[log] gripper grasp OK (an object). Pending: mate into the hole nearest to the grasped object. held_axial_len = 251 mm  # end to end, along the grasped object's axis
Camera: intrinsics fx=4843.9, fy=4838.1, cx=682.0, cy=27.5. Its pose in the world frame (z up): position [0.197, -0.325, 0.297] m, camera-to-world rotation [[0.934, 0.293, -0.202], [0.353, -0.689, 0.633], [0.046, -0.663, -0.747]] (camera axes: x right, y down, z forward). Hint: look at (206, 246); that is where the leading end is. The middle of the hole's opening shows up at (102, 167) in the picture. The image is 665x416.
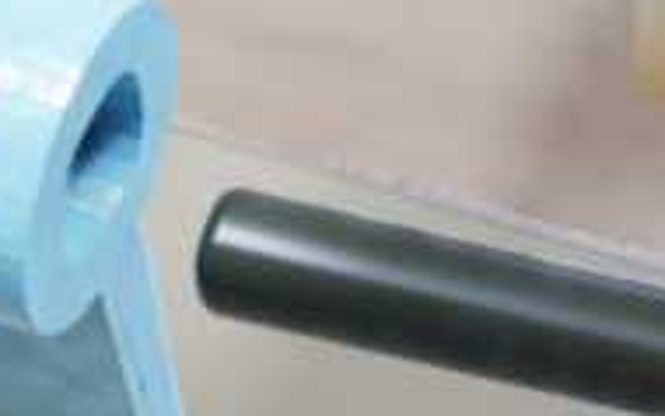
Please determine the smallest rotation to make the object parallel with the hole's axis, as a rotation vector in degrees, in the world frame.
[0, 0, -6]
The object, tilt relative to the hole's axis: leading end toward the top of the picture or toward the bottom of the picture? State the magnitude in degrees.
down, 4.9°
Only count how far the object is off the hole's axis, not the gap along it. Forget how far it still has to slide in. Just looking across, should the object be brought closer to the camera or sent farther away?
closer
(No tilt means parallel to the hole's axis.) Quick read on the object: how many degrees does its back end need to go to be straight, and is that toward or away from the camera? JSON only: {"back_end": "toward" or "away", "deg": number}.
{"back_end": "toward", "deg": 3.2}
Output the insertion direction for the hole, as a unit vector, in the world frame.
[-1.00, 0.00, 0.00]
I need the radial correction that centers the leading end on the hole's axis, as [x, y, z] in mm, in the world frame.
[0.0, 0.1, 4.5]
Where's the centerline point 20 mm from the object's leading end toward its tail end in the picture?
(505, 316)
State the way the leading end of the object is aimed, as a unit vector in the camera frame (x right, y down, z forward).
[-0.97, -0.22, 0.14]
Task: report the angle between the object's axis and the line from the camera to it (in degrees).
77.0°
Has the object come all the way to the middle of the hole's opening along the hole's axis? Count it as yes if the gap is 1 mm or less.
no
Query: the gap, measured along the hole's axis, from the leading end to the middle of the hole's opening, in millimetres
7 mm
